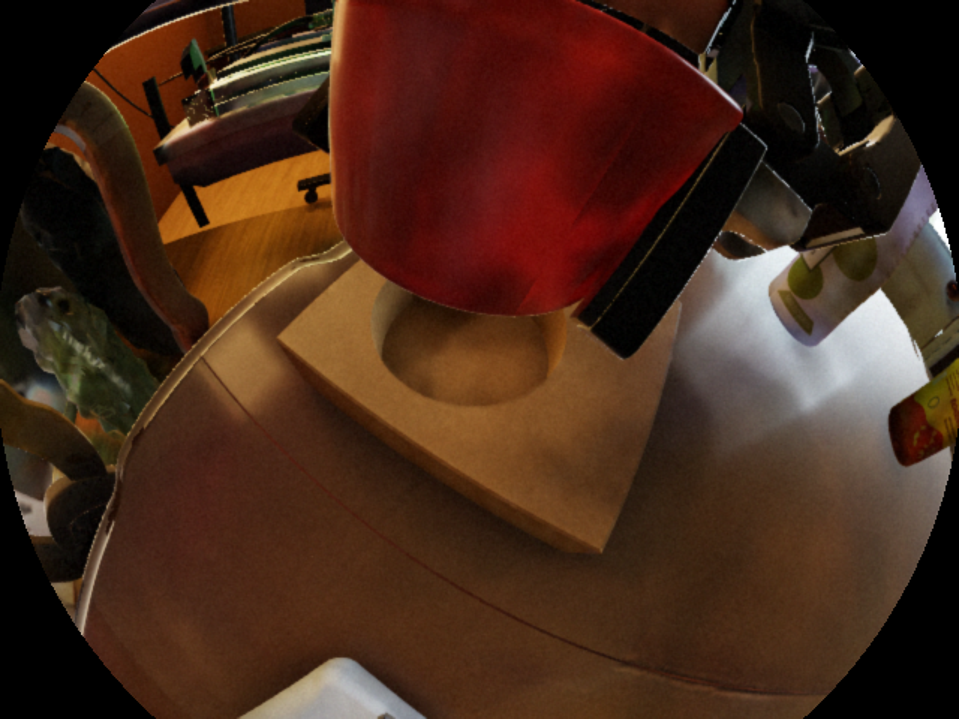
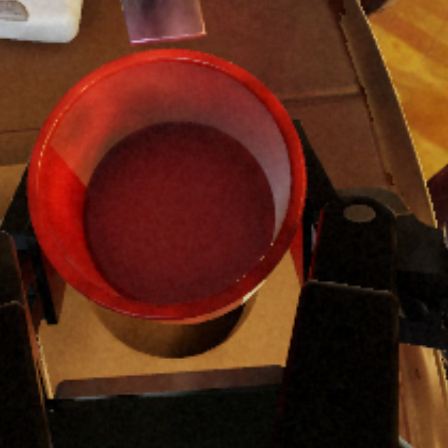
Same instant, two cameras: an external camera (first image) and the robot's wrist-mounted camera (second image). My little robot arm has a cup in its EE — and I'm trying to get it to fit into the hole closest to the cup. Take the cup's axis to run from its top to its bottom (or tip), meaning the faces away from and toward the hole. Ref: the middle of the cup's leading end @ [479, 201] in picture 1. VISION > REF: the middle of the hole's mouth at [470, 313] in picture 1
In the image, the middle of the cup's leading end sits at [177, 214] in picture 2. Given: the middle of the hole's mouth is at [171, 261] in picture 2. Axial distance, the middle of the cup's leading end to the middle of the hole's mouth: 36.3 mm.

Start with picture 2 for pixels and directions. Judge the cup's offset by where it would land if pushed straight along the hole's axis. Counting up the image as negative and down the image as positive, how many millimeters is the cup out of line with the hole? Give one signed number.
-3.4 mm
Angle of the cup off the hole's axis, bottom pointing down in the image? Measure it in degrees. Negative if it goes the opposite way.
-4
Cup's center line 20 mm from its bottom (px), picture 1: [516, 99]
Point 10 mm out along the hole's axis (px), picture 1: [473, 287]
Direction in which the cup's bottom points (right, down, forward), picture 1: [-0.26, 0.44, 0.86]
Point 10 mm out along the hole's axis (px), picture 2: [174, 253]
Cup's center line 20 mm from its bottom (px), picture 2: [170, 192]
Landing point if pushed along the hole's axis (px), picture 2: [166, 249]
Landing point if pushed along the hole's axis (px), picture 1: [465, 323]
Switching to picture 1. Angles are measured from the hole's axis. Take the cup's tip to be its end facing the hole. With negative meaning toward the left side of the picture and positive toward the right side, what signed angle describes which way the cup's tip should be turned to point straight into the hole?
+10°
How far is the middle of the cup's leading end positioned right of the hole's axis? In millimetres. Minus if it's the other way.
-0.9
